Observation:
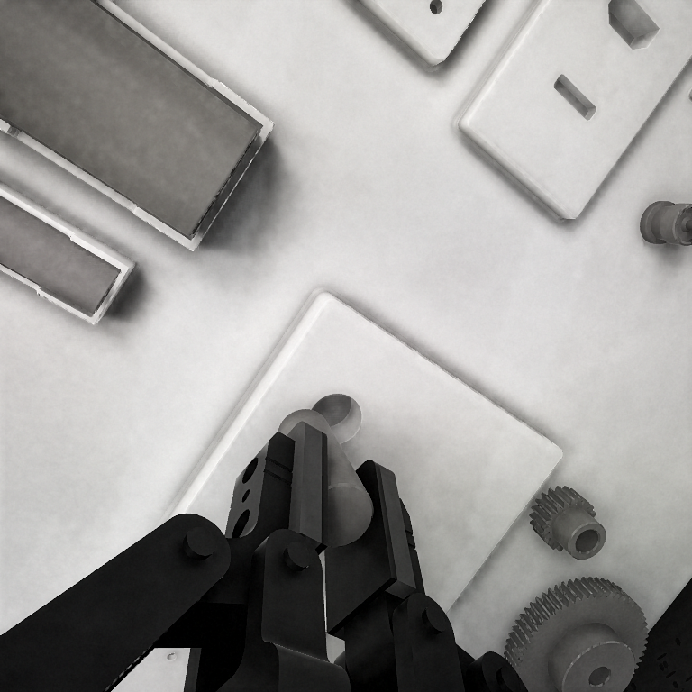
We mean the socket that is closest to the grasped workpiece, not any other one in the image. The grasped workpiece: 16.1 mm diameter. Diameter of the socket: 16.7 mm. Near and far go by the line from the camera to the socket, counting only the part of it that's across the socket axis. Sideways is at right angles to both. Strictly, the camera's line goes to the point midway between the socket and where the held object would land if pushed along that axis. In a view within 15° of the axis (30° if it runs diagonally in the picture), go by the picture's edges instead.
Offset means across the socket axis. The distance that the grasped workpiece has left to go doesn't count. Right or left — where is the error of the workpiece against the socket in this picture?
Left
